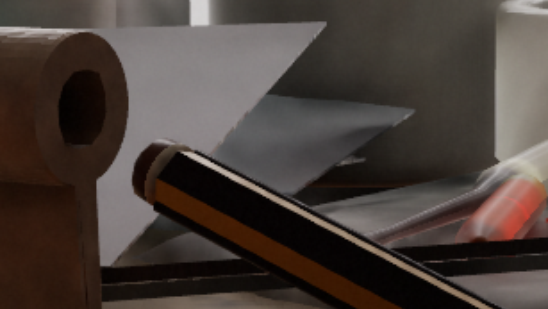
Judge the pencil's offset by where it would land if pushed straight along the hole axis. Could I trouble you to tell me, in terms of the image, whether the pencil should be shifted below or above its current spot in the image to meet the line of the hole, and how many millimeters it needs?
Above, 5.0 mm
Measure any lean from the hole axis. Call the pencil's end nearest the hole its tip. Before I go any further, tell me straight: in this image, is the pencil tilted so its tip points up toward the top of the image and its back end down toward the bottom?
Yes
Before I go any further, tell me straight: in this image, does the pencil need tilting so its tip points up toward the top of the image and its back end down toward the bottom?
No
